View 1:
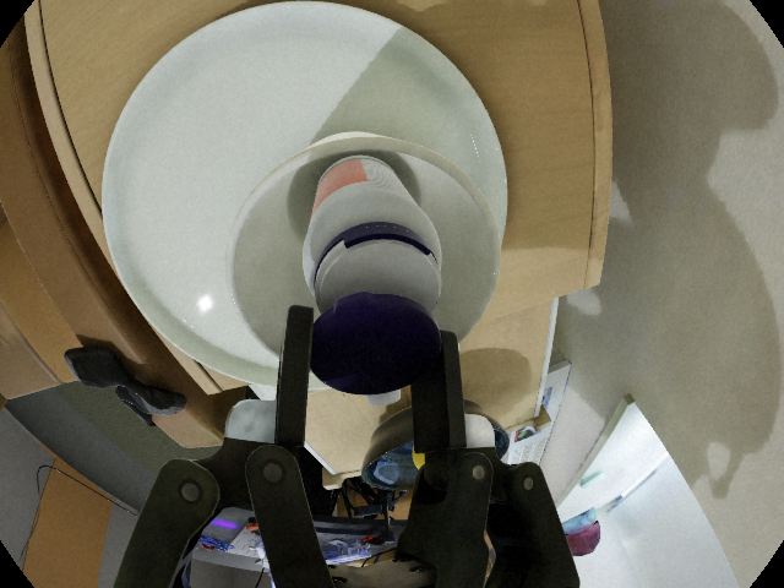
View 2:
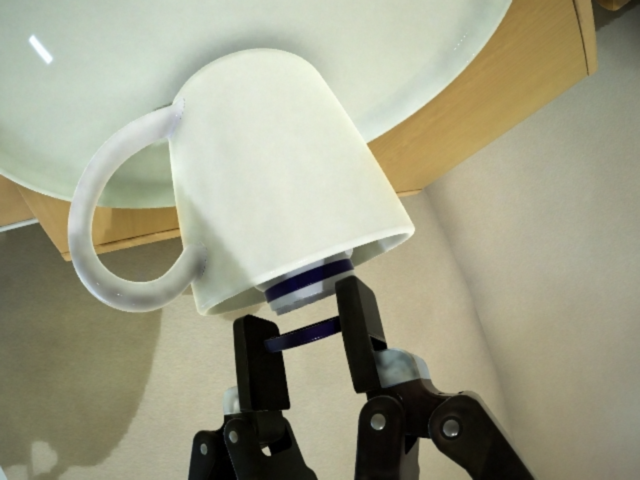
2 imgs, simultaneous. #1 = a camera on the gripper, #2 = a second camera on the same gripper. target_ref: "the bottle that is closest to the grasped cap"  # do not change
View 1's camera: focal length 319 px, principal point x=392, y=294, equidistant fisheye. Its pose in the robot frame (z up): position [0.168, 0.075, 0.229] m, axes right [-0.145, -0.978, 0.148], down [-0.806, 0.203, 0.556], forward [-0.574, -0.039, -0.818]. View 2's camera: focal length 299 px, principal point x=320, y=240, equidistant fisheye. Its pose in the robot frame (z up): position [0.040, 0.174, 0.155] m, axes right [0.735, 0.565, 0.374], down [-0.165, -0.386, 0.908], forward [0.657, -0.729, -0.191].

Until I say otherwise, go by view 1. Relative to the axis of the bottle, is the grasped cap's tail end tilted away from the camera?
Yes

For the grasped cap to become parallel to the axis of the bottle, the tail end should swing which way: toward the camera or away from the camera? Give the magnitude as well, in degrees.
Toward, 3.7 deg

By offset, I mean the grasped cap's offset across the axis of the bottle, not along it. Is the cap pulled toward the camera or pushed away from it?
pushed

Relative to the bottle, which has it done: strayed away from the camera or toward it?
away
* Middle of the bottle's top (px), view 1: x=380, y=298
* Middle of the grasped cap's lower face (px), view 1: x=373, y=344
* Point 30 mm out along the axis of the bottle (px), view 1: x=397, y=376
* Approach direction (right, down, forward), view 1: [-0.15, -0.56, 0.82]
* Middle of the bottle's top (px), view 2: x=317, y=301
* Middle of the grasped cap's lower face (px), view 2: x=313, y=324
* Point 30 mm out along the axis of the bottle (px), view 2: x=344, y=366
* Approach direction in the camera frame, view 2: [-0.37, -0.91, 0.19]
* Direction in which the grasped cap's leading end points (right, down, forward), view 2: [-0.32, -0.92, 0.23]
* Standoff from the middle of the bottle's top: 7.9 mm
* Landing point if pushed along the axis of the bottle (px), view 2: x=305, y=305
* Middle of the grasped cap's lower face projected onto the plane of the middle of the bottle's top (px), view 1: x=370, y=326
